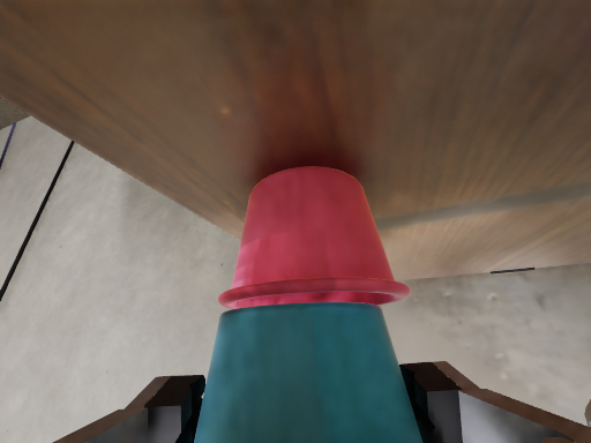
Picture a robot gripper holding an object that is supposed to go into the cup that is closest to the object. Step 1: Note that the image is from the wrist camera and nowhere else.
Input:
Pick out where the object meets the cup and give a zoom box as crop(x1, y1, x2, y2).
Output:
crop(110, 103, 450, 443)
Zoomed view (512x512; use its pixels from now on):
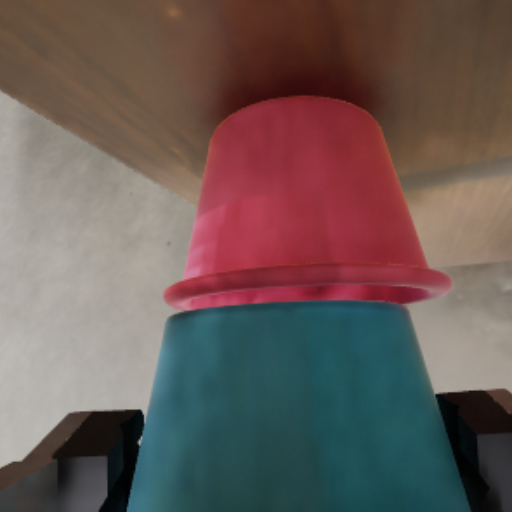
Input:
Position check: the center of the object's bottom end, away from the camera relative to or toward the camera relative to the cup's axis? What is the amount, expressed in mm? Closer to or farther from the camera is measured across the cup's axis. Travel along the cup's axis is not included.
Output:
Hard to tell from this view: somewhere between 7.0 mm toward and 11.0 mm away. I'd look again from closer, or from another side.
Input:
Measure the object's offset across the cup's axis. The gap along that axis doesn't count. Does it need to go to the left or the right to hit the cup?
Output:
right
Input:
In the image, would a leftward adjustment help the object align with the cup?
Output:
No
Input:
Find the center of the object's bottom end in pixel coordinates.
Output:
(287, 312)
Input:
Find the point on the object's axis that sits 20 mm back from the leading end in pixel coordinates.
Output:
(291, 408)
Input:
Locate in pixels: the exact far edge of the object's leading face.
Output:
(289, 319)
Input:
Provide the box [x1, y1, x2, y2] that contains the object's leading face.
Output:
[165, 298, 407, 320]
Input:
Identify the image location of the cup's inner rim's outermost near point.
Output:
(308, 286)
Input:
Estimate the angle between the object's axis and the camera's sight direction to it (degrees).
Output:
86°
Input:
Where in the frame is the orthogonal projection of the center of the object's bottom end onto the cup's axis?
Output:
(306, 313)
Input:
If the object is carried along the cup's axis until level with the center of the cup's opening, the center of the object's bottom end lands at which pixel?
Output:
(286, 302)
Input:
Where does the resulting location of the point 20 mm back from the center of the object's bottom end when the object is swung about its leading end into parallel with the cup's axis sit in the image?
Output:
(291, 408)
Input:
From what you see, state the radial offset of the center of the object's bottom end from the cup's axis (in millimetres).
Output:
6.4 mm
